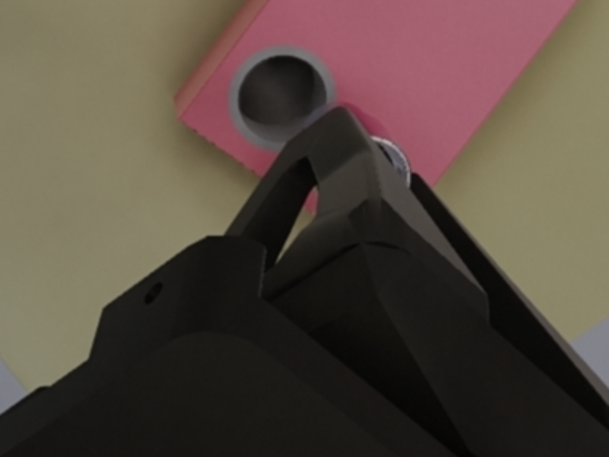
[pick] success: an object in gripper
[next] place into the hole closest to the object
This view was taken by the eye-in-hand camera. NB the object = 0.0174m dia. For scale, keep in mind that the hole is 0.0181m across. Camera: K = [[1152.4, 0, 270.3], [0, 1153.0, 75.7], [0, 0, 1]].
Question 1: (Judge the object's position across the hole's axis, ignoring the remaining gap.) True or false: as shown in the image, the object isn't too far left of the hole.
True
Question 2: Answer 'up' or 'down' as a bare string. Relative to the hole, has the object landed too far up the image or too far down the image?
down
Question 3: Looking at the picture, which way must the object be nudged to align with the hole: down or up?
Up
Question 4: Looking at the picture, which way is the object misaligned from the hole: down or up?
Down
